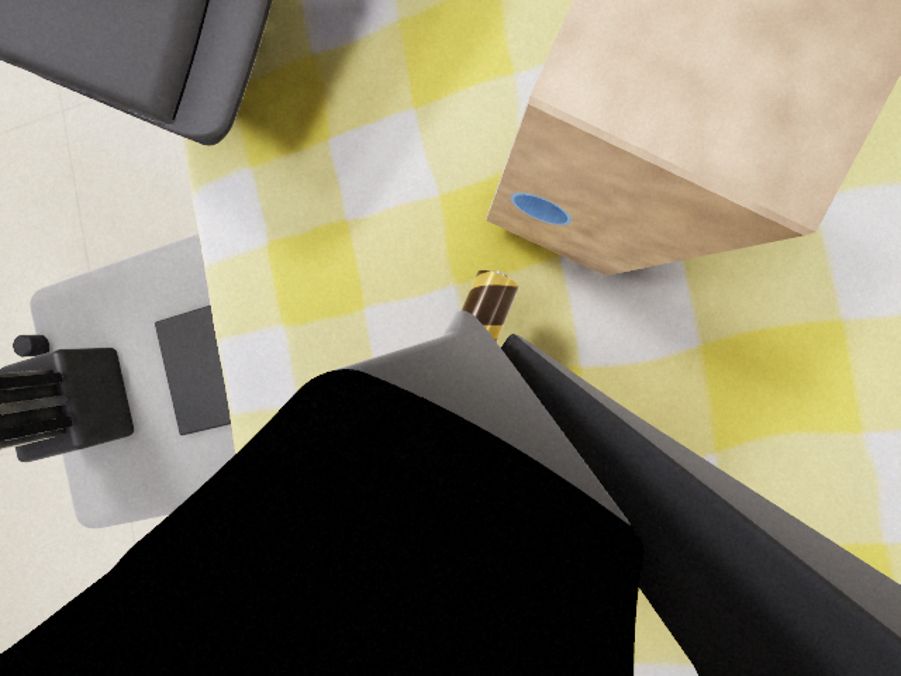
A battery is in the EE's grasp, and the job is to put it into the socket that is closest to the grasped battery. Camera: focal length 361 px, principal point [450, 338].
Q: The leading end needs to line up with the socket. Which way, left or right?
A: Right
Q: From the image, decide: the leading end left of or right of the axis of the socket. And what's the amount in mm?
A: 2.0 mm left
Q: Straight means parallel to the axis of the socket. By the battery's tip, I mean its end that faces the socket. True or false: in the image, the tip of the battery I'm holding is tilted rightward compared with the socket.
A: False
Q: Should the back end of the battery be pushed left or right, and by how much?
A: Left, 2.5°
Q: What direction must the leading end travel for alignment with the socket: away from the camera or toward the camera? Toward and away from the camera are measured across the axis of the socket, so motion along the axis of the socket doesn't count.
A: Toward
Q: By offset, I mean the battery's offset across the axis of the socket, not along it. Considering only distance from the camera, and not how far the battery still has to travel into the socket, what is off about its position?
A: It is too far from the camera
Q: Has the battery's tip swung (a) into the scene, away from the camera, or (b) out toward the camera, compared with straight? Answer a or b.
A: a
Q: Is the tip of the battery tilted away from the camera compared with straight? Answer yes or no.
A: yes
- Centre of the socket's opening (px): [540, 209]
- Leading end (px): [500, 274]
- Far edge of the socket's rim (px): [536, 217]
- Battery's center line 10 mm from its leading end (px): [484, 313]
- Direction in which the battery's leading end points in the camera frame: [0.38, -0.92, 0.08]
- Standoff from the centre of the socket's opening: 14.3 mm
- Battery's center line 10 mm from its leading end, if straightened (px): [482, 313]
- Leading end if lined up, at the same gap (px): [510, 273]
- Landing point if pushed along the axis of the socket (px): [526, 216]
